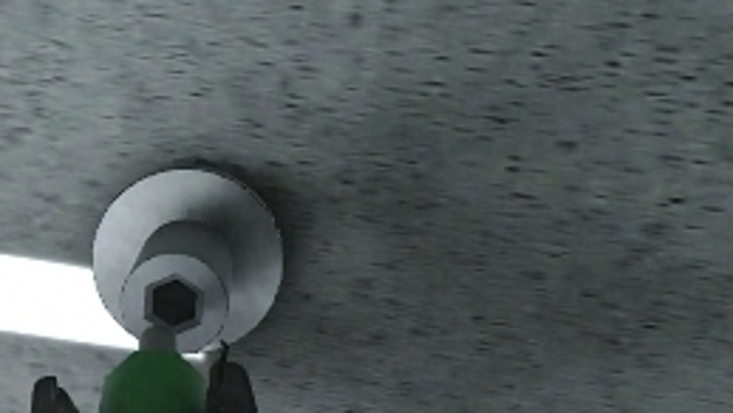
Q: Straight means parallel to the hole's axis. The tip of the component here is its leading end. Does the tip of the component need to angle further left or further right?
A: Further right

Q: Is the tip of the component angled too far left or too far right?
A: Too far left

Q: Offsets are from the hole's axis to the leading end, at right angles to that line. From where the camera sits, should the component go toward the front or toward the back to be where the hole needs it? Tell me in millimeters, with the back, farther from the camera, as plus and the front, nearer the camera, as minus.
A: -2.2 mm

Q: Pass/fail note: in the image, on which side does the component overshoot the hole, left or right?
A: Left
